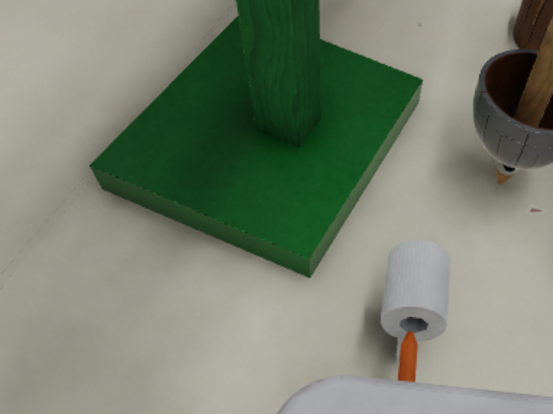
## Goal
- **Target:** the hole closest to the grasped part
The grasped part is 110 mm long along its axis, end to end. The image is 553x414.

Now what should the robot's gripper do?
Move the grasped part 7 mm away from the viewer. Then guide it straight in.
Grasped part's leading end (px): (410, 333)
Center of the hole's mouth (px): (413, 324)
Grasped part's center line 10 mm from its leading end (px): (408, 355)
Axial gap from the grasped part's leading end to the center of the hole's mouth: 8 mm
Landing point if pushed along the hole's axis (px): (411, 315)
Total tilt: 0.5 degrees
